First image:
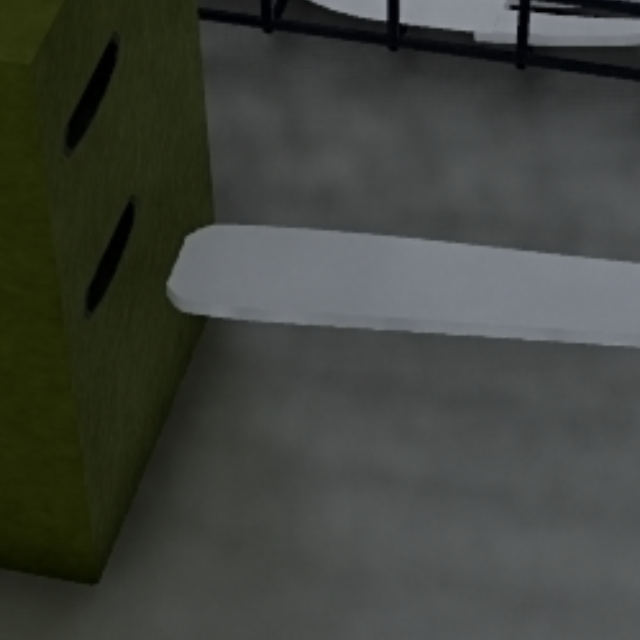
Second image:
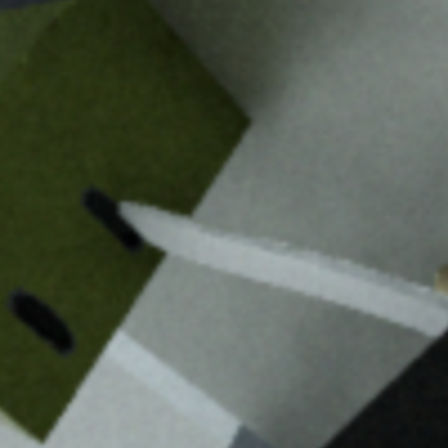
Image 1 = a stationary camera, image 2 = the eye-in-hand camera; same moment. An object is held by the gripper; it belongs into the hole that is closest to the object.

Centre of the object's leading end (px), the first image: (178, 265)
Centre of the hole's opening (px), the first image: (111, 259)
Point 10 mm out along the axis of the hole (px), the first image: (221, 277)
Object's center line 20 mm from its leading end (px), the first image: (399, 282)
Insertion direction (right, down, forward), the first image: [-0.97, -0.14, 0.20]
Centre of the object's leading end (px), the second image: (135, 222)
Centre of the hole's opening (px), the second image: (114, 218)
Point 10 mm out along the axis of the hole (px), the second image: (152, 224)
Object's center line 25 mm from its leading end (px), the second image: (233, 257)
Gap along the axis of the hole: 0.60 cm
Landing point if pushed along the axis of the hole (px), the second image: (112, 218)
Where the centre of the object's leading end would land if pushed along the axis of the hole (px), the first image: (112, 255)
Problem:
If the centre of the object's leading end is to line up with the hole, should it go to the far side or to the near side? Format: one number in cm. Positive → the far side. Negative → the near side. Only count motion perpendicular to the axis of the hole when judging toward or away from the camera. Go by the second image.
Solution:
0.04
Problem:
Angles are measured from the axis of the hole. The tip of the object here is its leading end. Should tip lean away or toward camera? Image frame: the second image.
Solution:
toward
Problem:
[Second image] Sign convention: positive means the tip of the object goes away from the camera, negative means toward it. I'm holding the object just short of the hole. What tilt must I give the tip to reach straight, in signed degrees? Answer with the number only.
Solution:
-3
